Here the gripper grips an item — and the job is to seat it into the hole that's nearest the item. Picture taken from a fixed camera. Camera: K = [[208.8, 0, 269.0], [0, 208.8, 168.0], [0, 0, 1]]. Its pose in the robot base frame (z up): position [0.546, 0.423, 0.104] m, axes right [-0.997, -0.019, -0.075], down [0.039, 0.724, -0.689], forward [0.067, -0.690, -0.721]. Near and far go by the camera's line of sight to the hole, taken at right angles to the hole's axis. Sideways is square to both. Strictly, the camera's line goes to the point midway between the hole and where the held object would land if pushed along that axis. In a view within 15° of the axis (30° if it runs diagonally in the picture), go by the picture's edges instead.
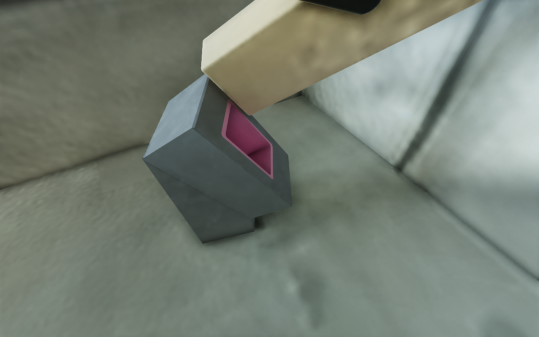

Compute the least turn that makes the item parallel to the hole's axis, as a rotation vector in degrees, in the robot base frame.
[-1, 2, -1]
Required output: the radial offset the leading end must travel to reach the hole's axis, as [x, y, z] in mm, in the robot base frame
[-9.0, 10.8, -17.3]
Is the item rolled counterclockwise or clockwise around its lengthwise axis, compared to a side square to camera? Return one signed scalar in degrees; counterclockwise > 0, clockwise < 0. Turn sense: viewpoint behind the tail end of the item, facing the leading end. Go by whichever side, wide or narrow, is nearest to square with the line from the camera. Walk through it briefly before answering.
Across its leading end, its midline runs from [200, 54] to [248, 103]
Square to the camera, that would run from [205, 46] to [246, 112]
So it's rolled about 32° counterclockwise
Final answer: 32
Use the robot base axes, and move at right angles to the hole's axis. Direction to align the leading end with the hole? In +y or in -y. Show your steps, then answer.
Move down in the image ≈ 22.1 mm, along [-0.43, 0.39, -0.81]
Move away from the camera ≈ -2.3 mm, along [-0.22, -0.92, -0.32]
y: 22.1 × 0.39 + -2.3 × -0.92 = 10.7 mm
Final answer: +y
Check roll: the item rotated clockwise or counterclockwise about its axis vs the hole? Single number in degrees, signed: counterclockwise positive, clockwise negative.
11
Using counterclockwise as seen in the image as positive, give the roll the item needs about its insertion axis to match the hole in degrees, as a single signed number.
-11
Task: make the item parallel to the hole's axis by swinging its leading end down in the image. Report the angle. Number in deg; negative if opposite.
1
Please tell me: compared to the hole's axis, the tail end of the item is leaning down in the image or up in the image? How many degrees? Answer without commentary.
Down, 1°
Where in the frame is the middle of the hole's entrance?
[251, 141]
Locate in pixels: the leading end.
[227, 81]
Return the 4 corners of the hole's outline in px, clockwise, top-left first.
[230, 102], [270, 144], [271, 175], [225, 136]
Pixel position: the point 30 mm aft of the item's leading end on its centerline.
[306, 30]
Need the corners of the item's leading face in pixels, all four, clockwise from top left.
[201, 39], [246, 89], [249, 117], [199, 70]
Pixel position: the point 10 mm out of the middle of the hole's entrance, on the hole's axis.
[274, 130]
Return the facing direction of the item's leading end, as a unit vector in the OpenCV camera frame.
[-0.86, 0.34, 0.39]
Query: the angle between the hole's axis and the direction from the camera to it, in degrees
63°
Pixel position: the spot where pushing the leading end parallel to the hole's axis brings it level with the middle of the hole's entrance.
[222, 85]
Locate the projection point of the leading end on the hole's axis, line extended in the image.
[256, 138]
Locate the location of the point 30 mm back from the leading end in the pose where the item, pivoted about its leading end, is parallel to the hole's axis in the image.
[305, 27]
